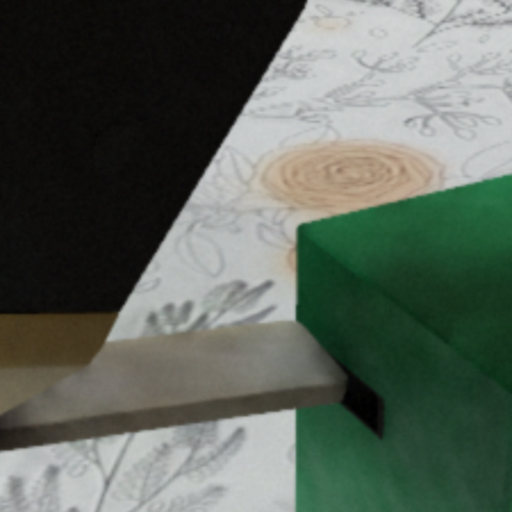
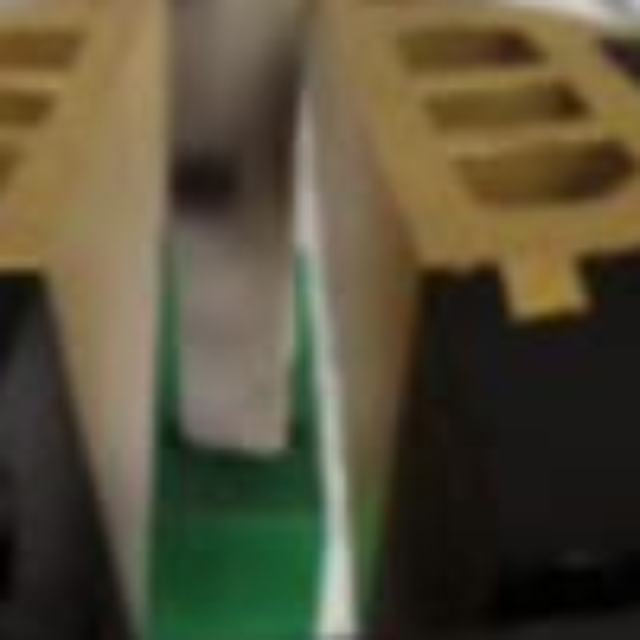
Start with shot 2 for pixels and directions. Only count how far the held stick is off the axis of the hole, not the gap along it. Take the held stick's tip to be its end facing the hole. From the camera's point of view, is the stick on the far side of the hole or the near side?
The near side
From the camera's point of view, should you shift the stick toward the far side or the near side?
The far side
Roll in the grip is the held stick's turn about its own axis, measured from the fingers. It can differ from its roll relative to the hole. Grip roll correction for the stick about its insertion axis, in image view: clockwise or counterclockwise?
counterclockwise
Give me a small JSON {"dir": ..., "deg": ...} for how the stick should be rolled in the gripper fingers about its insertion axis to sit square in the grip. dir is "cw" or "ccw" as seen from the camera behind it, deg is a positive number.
{"dir": "ccw", "deg": 10}
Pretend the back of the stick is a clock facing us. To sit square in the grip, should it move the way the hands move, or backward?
It should move backward, 10°.
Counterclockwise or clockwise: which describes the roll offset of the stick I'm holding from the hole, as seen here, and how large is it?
Clockwise, 9°.
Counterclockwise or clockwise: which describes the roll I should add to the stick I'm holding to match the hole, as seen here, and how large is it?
Counterclockwise, 9°.
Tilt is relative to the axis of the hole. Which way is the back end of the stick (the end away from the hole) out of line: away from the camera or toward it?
Toward it
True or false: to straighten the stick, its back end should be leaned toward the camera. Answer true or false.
false
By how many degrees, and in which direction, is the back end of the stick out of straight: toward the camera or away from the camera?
8°, toward the camera
